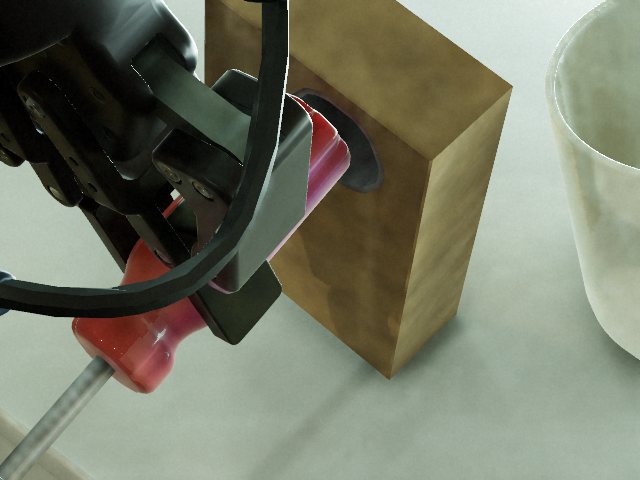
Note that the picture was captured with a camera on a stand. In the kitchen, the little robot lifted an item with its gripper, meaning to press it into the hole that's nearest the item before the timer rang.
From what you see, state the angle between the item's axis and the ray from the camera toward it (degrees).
71°

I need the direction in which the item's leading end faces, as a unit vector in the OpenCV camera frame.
[0.63, -0.73, 0.28]

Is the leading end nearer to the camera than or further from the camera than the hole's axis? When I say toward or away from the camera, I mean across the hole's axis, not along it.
nearer

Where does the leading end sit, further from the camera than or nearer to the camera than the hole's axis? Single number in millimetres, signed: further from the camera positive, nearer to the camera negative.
-12

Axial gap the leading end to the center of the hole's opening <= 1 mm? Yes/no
no

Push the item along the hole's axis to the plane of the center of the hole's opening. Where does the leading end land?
[333, 108]

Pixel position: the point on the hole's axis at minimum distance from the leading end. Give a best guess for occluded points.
[317, 157]

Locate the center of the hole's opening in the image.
[335, 141]

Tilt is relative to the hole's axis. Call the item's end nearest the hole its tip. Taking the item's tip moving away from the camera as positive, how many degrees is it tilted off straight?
-8°

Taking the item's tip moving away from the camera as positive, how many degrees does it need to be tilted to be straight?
8°

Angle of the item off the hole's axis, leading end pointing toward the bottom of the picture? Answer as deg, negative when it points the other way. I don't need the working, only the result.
-7

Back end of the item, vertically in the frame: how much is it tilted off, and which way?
7°, down

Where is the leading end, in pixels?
[314, 124]

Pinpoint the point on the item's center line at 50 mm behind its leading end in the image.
[197, 257]

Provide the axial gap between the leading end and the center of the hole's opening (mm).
8 mm
